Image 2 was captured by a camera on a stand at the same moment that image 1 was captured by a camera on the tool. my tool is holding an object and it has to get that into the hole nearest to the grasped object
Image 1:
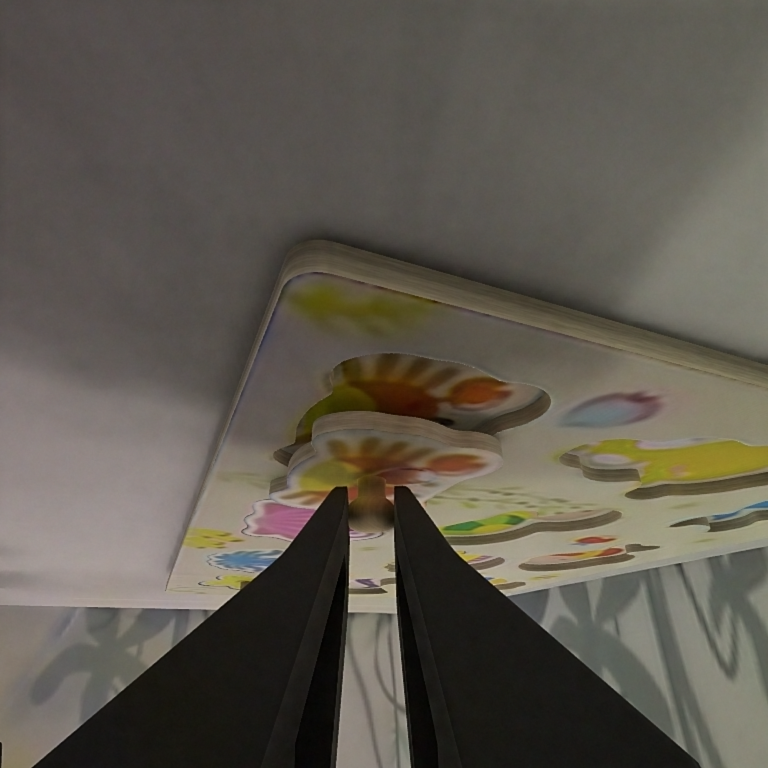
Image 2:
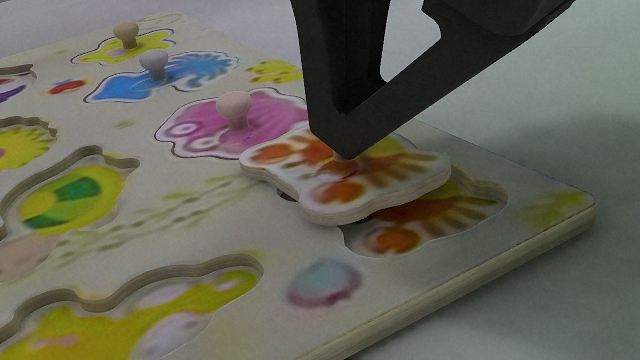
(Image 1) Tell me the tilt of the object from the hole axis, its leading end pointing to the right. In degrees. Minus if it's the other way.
+0.7

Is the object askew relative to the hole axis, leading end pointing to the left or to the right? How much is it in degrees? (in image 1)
right, 0.7°

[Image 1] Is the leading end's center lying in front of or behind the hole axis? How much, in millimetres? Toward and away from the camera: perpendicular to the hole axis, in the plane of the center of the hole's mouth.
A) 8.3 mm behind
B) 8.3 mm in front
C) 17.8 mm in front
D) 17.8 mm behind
D

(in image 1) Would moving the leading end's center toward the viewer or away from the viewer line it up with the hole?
toward
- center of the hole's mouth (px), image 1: (400, 434)
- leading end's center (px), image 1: (377, 467)
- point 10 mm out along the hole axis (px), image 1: (401, 480)
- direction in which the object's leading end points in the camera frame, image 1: [0.00, -0.87, 0.49]
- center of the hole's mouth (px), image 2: (384, 191)
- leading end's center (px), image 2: (340, 169)
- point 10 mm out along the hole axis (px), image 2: (380, 157)
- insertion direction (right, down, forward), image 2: [0.15, 0.88, 0.44]
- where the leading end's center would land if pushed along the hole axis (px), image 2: (340, 172)
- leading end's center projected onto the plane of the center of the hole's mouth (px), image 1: (377, 464)
